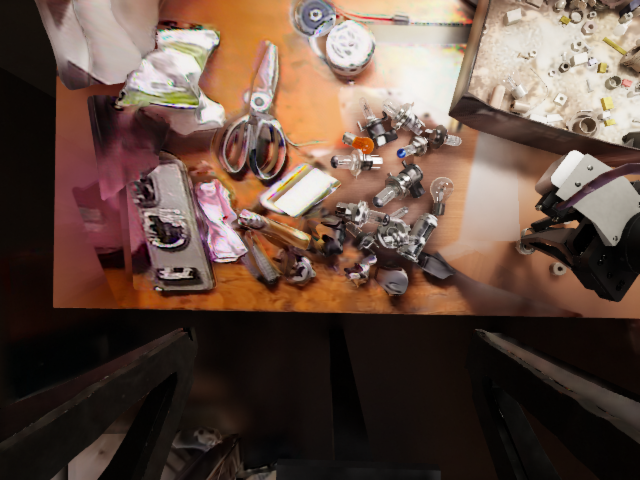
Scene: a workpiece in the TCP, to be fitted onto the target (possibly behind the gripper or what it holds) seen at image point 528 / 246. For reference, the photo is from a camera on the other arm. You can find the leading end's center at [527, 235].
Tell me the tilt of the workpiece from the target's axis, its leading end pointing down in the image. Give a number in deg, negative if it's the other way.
4
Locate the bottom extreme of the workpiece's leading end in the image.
[528, 242]
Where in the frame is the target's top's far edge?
[536, 245]
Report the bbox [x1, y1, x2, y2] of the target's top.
[519, 237, 536, 254]
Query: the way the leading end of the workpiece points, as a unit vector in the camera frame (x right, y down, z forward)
[0.00, 0.12, 0.99]
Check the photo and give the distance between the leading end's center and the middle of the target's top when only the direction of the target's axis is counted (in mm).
3.0 mm
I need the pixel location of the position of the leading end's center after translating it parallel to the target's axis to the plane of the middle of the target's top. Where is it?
[525, 235]
